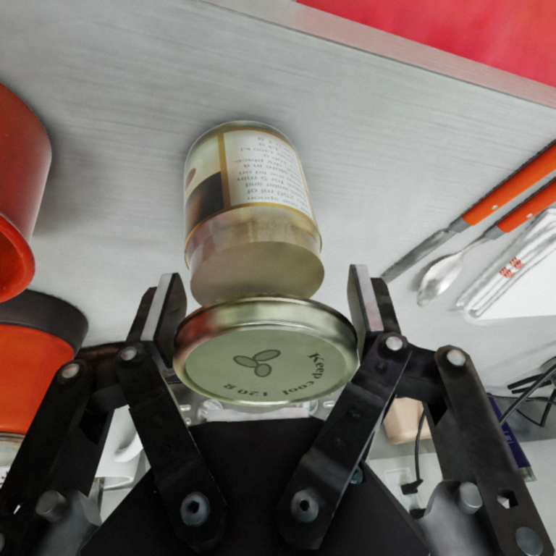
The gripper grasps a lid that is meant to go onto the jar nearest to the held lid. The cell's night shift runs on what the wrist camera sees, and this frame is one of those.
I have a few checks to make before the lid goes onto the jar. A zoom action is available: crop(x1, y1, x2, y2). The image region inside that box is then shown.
crop(110, 60, 440, 390)
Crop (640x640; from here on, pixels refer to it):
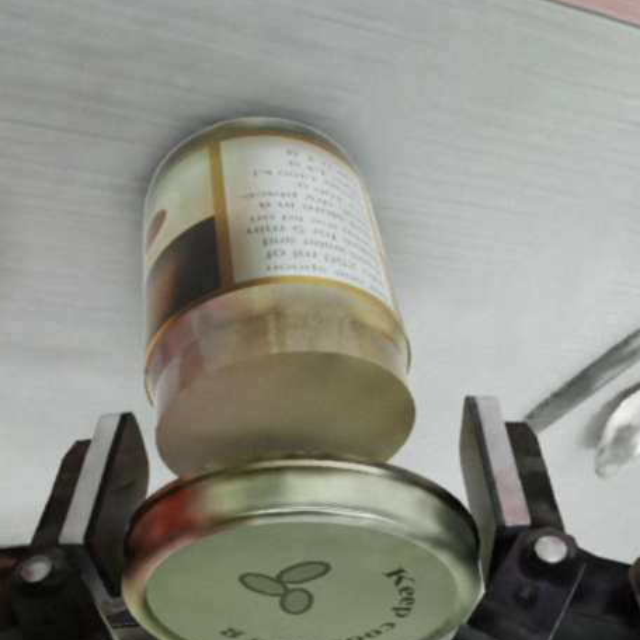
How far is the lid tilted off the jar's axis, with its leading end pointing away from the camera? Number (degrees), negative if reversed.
+6
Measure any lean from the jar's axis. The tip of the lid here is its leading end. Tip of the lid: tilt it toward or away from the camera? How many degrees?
Toward, 6°
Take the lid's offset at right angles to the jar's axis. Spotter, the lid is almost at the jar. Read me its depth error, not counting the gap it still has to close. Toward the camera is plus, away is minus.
+11.8 mm
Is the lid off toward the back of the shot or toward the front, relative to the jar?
Toward the front
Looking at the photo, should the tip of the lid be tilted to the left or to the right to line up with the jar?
To the left.
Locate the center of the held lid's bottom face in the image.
(303, 557)
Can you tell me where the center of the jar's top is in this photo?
(288, 435)
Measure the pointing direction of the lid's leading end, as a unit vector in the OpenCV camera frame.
[-0.01, -0.77, 0.64]
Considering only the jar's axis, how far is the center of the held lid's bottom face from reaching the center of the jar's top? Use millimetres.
39.3 mm
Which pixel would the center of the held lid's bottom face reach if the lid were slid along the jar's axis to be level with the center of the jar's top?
(283, 410)
